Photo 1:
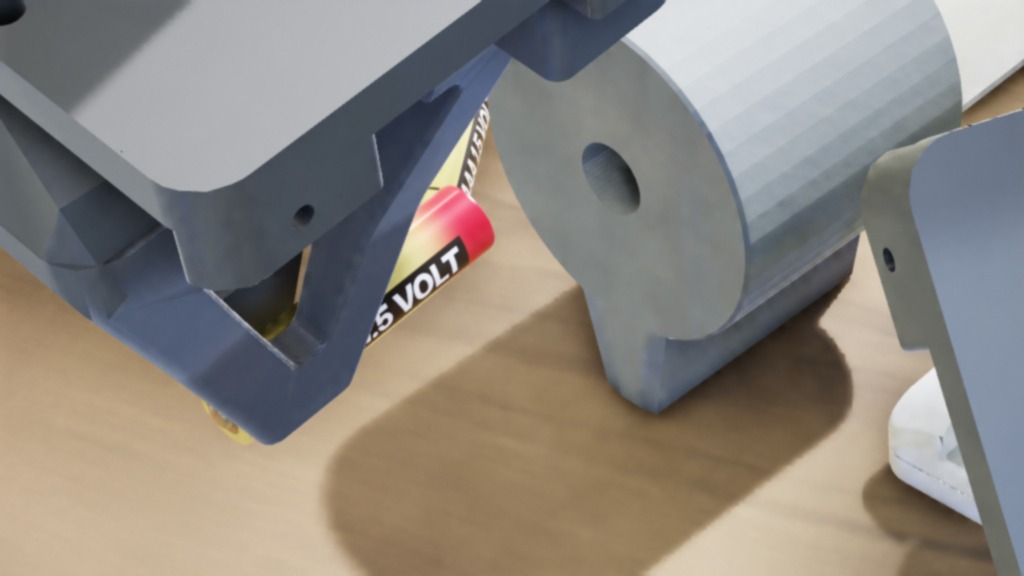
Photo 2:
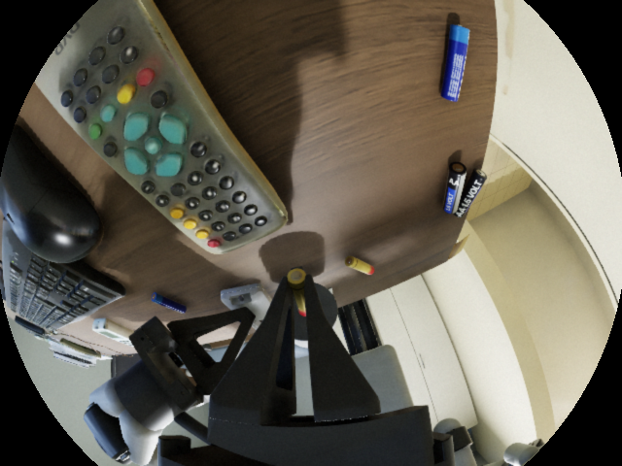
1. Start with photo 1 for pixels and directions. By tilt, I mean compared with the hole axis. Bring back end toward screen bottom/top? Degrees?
Toward screen top, 6°
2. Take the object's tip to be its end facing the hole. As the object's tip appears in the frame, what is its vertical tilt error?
Tip tilted up
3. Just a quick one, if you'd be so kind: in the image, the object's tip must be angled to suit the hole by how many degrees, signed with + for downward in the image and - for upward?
+6°
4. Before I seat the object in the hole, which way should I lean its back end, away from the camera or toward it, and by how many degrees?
Toward the camera, by 5 degrees.
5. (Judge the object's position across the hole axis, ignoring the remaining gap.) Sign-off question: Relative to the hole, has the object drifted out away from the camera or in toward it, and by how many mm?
In toward the camera, 5.3 mm
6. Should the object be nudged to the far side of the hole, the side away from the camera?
Yes
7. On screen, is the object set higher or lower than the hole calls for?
higher
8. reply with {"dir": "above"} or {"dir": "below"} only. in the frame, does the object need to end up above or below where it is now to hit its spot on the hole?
{"dir": "below"}
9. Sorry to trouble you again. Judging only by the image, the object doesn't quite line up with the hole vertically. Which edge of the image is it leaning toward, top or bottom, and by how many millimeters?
Top, 6.2 mm
